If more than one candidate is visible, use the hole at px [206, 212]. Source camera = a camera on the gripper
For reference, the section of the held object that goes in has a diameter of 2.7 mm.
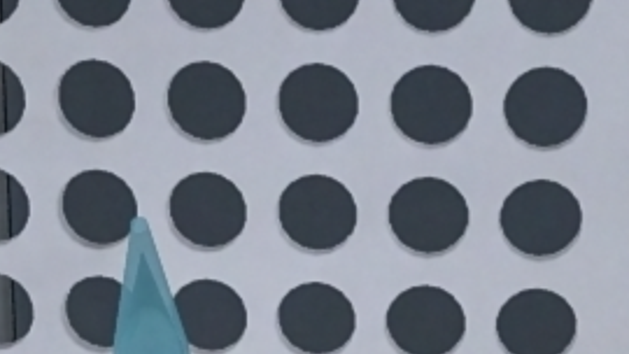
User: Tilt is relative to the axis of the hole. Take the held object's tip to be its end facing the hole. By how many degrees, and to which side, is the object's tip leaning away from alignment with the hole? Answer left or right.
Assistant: 11.7 degrees, left

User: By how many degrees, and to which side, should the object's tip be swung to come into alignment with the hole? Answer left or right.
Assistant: 11.7 degrees, right

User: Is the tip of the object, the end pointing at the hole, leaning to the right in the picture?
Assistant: No

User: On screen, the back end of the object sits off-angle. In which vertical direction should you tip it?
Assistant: Up

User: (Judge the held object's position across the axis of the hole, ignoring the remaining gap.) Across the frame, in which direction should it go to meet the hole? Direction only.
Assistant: right

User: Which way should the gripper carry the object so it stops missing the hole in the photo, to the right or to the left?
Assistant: It should carry it to the right.

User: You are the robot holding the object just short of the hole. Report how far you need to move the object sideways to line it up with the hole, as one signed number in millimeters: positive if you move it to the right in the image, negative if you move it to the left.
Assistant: +6 mm
